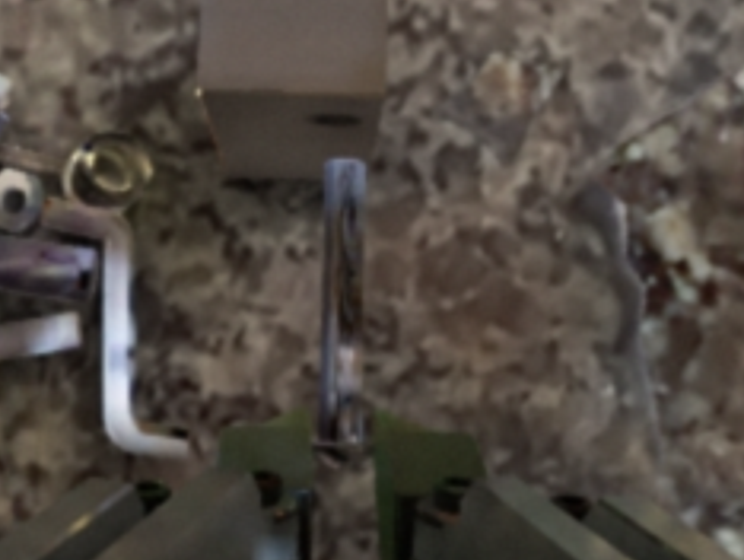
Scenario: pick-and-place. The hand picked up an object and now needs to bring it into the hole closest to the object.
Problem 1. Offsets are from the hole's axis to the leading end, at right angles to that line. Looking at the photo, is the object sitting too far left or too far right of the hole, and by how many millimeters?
Too far right, 2 mm
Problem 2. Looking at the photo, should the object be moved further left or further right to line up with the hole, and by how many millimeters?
Further left, 2 mm
